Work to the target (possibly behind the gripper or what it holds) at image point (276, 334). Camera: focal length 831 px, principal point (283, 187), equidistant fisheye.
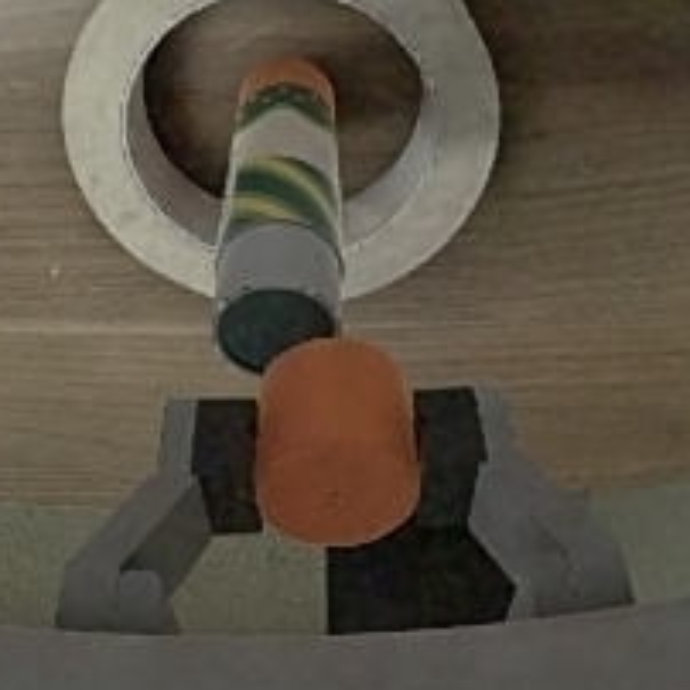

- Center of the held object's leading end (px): (332, 396)
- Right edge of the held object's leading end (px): (406, 395)
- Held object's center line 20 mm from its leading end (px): (335, 478)
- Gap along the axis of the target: 11 mm
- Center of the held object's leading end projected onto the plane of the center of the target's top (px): (331, 353)

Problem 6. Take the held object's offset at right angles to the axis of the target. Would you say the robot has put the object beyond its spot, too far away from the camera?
Yes

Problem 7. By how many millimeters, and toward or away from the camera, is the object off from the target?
5 mm away from the camera.

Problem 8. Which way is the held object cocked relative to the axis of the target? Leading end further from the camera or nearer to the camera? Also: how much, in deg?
Further, 5.2°
